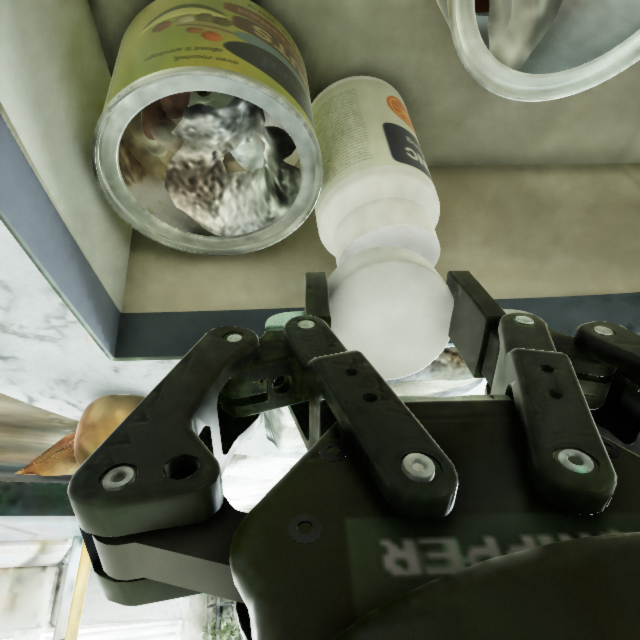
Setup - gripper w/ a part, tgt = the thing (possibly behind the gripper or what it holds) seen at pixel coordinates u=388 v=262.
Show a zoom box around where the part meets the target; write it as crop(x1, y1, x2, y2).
crop(270, 190, 480, 400)
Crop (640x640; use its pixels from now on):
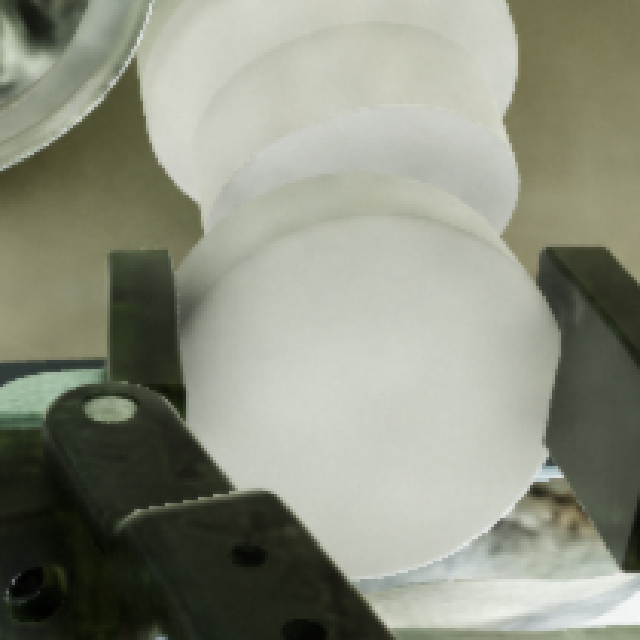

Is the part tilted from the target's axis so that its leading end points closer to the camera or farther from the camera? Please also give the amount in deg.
farther, 29°

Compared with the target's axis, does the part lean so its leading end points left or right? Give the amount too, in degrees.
left, 4°

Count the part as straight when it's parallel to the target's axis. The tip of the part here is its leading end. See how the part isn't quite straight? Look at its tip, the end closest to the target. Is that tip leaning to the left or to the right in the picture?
Left
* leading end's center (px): (340, 353)
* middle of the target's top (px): (362, 220)
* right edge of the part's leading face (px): (528, 301)
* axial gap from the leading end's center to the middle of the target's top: 20 mm
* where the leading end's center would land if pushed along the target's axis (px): (313, 232)
